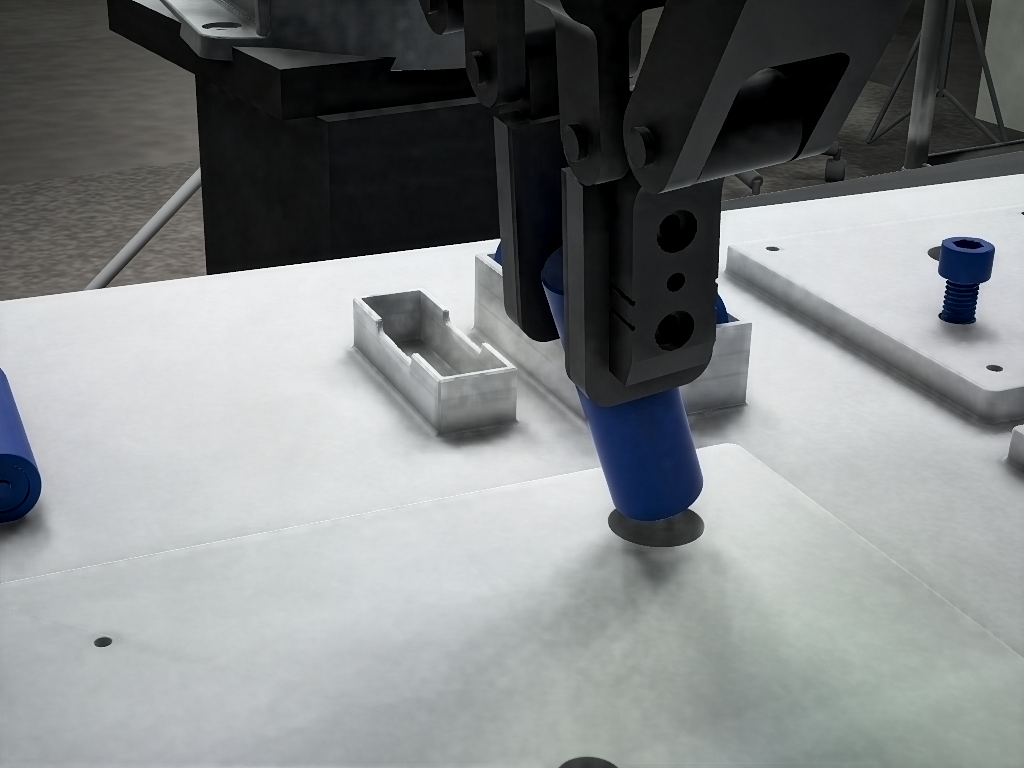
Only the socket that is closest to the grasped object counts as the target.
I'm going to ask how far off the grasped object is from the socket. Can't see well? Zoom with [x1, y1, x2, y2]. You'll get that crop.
[510, 380, 770, 640]
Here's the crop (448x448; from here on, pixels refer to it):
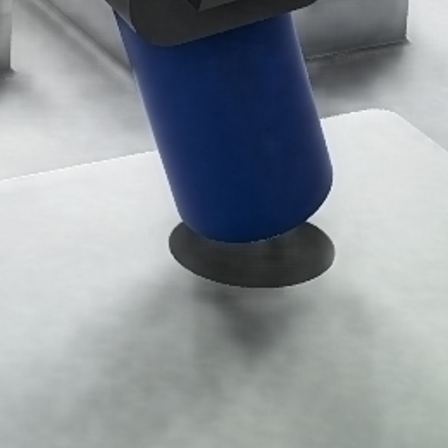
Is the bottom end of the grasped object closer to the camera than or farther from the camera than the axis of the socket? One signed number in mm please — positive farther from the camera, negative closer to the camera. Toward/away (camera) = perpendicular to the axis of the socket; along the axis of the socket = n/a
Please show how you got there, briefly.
Bottom at (254, 188), socket at (251, 246)
Gap along the axis ≈ 8.1 mm
Pushed straight in, it lands at (250, 260)
Its miss has a component of 14.3 px closer to the camera
Scale that way ≈ 4.73 px/mm
Offset = 14.3 / 4.73 = 3.0 mm
So: -3.0
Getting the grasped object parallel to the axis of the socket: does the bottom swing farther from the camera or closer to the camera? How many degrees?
17 degrees closer
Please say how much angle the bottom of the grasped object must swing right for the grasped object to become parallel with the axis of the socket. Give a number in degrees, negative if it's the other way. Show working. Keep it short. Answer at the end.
Bottom at (254, 188)
20 mm back along its center line: (210, 39)
If it were straight, that would be at (267, 5)
The difference has a component of 53.8 px left
At about 10.44 px/mm, that's 53.8 / 10.44 = 5.2 mm
Its back end leans asin(5.2 / 20) = 15° that way, so its bottom points right
So: -15
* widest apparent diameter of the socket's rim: 165 px
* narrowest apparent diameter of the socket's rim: 78 px
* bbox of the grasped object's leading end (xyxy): [176, 133, 334, 246]
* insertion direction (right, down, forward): [-0.02, 0.92, 0.40]
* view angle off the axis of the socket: 62 degrees
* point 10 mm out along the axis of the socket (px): (257, 158)
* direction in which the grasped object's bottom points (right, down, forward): [0.27, 0.75, 0.60]
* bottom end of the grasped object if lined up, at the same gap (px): (256, 175)
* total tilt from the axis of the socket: 22 degrees
